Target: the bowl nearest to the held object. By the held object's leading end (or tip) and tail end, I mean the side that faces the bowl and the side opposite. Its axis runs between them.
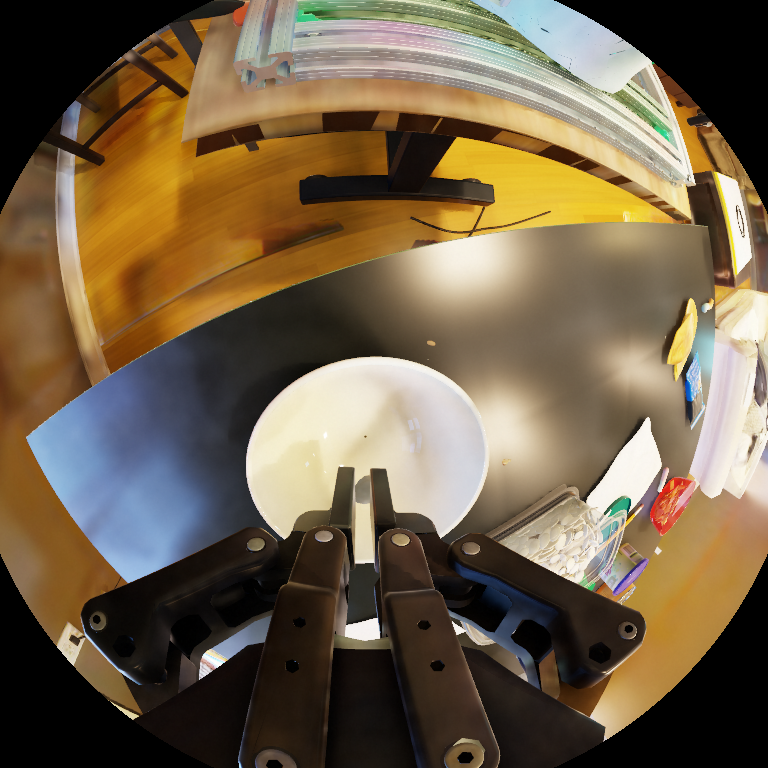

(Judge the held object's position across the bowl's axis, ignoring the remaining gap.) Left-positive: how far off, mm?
3.2 mm
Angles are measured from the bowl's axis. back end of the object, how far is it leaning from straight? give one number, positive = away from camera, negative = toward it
+17.1°
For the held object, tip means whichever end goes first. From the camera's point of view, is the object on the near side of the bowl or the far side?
The near side.
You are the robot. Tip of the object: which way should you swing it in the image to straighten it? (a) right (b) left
b
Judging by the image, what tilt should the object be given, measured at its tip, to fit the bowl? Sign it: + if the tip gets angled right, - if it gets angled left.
-4.2°
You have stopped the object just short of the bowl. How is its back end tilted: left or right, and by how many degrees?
Left, 4.2°
